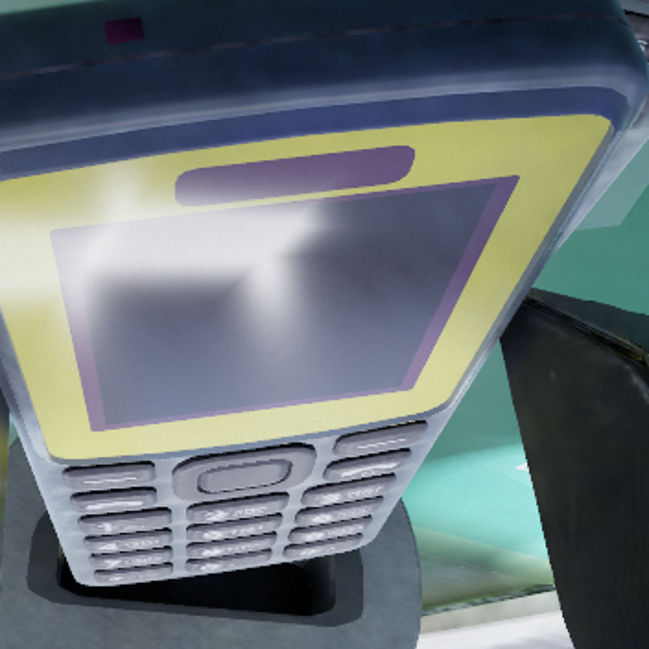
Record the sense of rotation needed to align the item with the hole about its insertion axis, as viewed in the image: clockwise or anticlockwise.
clockwise
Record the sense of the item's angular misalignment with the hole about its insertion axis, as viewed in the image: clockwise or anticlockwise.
anticlockwise
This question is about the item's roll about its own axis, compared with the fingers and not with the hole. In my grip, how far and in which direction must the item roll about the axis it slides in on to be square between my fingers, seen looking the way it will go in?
8° clockwise
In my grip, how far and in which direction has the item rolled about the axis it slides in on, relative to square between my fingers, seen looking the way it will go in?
8° counterclockwise
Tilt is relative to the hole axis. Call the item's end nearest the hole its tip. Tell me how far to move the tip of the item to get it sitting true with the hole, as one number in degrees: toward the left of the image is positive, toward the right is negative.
5°
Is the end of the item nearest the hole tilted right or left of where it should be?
right
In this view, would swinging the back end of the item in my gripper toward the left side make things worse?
Yes
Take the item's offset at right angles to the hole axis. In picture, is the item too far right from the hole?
Yes
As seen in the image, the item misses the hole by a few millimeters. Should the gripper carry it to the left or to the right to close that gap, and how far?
To the left, 1.9 mm
